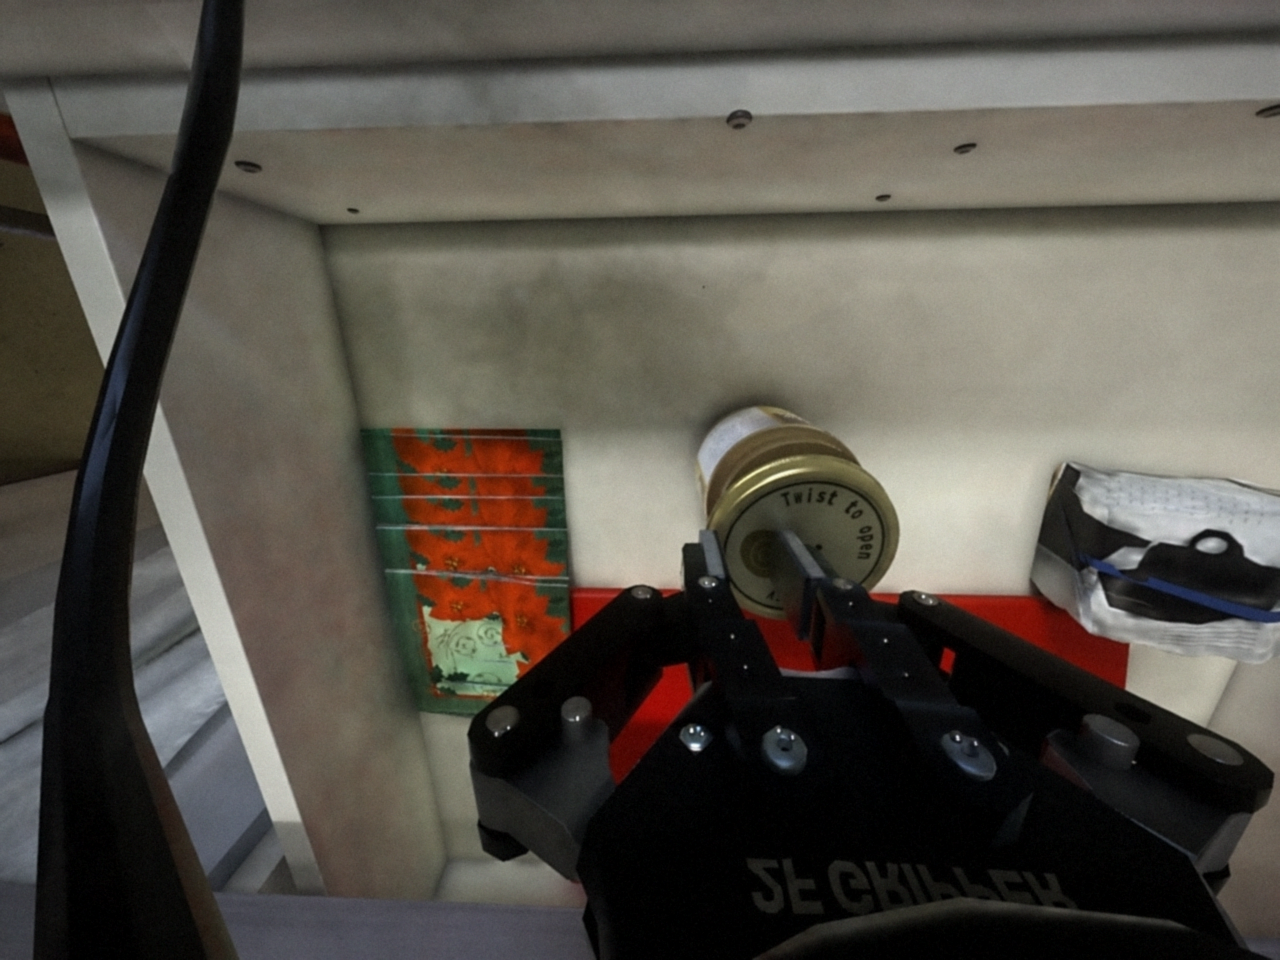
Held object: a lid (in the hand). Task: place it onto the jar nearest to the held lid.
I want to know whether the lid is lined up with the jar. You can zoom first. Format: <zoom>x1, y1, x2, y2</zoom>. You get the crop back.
<zoom>620, 320, 950, 650</zoom>
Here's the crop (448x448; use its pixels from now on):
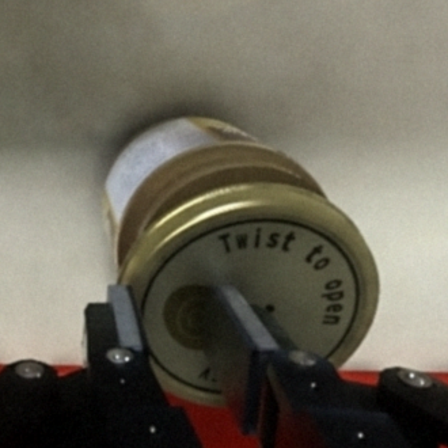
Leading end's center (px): x=239, y=296
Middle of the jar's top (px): x=239, y=269
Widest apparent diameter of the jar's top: 219 px
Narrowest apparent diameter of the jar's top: 192 px
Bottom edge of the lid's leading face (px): x=221, y=391
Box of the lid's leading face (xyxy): [114, 181, 369, 391]
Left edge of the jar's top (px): x=132, y=267
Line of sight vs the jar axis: 28 degrees
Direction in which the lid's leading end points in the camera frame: [0.03, -0.45, 0.89]

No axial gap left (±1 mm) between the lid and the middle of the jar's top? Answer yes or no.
No
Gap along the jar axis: 13.5 mm
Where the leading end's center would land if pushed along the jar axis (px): x=226, y=278
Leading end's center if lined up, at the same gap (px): x=253, y=287

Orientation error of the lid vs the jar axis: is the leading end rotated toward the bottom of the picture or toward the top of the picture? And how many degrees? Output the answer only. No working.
Up, 9 degrees

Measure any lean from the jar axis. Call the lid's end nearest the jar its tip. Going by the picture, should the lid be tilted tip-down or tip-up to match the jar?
tip-down

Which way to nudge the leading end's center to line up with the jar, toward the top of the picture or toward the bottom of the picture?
Up

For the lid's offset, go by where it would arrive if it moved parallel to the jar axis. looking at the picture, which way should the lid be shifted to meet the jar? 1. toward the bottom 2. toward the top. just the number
2

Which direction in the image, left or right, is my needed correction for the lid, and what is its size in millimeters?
Right, 3.9 mm
